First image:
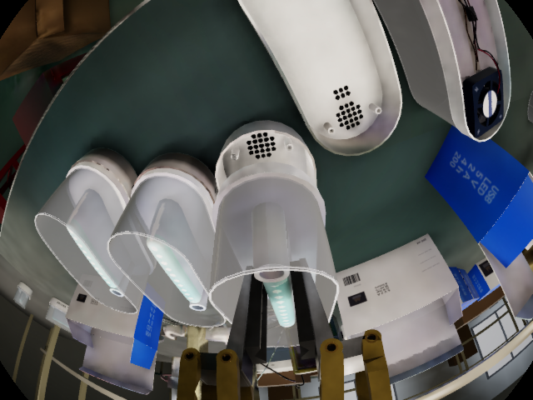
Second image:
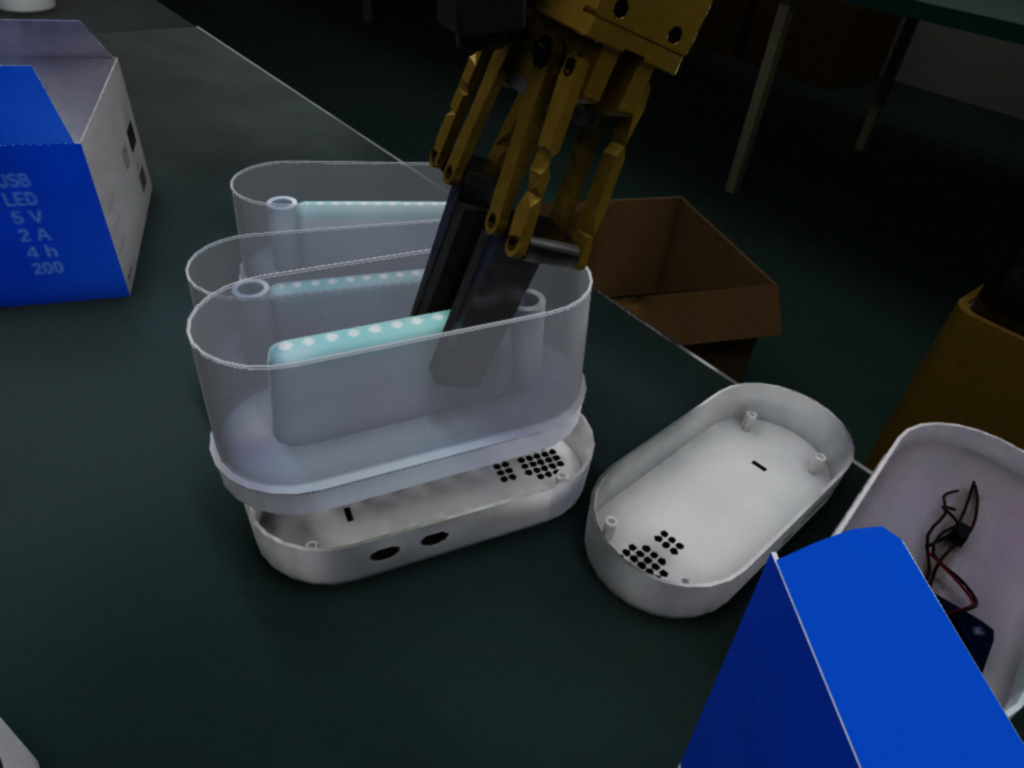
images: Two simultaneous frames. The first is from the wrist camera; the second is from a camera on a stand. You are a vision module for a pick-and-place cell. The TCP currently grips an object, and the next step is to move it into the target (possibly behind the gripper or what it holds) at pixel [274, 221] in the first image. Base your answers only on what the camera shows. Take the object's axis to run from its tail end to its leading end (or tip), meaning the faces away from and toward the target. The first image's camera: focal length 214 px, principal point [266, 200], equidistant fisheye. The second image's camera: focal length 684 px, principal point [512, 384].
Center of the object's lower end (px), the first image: [276, 246]
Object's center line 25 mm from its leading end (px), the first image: [278, 270]
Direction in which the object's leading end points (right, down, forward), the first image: [-0.04, -0.65, 0.76]
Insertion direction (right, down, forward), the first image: [-0.05, -0.63, 0.78]
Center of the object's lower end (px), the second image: [412, 425]
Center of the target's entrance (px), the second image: [430, 456]
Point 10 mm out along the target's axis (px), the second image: [430, 442]
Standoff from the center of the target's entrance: 23.6 mm
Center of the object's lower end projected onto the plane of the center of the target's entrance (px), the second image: [412, 459]
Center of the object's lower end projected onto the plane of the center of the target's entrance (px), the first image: [274, 227]

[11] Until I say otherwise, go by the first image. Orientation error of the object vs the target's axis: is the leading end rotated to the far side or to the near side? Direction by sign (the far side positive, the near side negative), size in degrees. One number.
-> -1

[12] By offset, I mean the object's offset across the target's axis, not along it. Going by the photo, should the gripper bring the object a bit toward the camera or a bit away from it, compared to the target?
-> A bit toward the camera, 9.2 mm.

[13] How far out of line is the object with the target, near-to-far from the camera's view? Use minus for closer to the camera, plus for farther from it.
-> +9.2 mm

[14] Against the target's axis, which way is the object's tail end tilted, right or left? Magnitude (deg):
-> 1 degree left

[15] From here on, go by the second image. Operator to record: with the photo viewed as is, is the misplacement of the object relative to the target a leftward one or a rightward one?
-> Leftward

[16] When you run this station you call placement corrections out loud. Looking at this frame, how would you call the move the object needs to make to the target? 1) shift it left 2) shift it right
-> 2
